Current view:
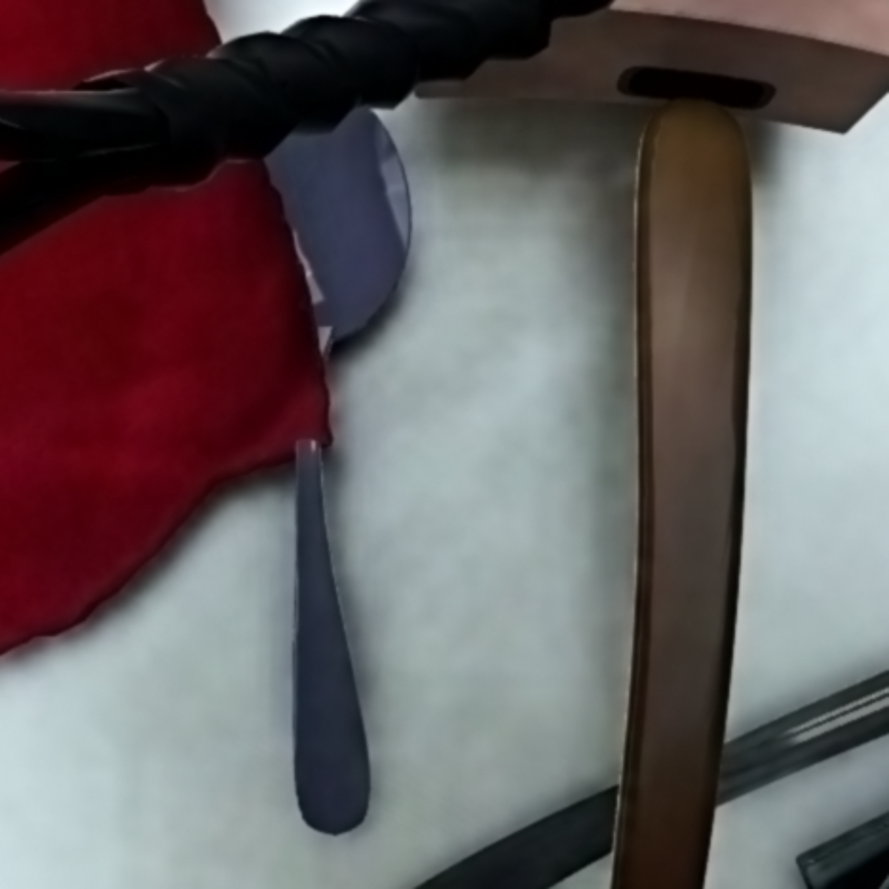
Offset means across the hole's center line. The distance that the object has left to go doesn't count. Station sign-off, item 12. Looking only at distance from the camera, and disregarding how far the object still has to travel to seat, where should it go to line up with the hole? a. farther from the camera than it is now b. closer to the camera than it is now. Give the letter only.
b
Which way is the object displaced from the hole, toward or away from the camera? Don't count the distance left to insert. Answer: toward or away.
away
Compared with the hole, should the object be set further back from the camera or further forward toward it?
Further forward
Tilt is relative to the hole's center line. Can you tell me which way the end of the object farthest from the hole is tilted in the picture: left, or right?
Left
